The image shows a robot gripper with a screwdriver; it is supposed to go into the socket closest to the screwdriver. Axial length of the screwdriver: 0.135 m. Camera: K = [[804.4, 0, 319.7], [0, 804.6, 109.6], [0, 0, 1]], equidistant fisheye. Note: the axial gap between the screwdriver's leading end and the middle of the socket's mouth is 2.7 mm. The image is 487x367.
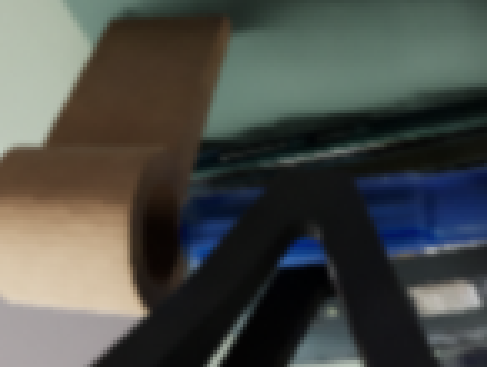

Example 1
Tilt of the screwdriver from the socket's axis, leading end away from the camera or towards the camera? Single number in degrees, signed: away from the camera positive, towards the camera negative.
-5.1
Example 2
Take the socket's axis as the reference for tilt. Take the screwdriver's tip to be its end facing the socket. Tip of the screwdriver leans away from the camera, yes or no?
No
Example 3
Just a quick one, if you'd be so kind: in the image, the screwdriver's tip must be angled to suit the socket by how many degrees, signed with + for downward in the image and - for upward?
-7.1°
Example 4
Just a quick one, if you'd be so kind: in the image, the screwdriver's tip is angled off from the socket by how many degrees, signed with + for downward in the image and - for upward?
+7.1°
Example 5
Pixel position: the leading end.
(183, 233)
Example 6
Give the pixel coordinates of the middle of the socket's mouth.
(163, 232)
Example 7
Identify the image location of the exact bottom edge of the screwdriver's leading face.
(186, 268)
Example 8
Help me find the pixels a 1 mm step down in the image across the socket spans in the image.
5.0
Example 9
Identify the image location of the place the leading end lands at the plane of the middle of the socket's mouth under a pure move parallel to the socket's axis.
(171, 233)
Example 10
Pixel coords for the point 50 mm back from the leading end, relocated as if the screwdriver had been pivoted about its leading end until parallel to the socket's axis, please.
(431, 241)
